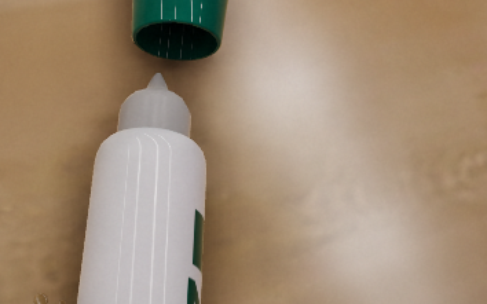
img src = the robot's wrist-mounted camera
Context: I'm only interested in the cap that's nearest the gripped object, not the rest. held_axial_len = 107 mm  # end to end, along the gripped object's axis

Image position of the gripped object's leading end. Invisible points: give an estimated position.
[158, 74]
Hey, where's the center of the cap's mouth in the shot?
[176, 41]
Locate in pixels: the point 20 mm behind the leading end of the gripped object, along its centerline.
[149, 179]
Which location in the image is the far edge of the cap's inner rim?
[174, 59]
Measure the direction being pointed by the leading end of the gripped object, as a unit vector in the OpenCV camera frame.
[0.02, -0.85, 0.53]
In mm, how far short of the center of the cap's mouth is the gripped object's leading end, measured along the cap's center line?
4.5 mm
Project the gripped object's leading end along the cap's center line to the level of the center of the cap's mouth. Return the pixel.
[160, 50]
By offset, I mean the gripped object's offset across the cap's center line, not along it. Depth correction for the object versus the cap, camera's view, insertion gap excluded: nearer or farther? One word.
nearer
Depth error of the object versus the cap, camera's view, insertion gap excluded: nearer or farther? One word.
farther
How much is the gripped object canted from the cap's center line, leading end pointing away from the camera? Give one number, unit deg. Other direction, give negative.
10
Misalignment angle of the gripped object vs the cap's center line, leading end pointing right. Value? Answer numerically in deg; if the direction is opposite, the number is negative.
-1
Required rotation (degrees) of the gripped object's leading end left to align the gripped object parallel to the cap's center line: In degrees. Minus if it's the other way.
-1
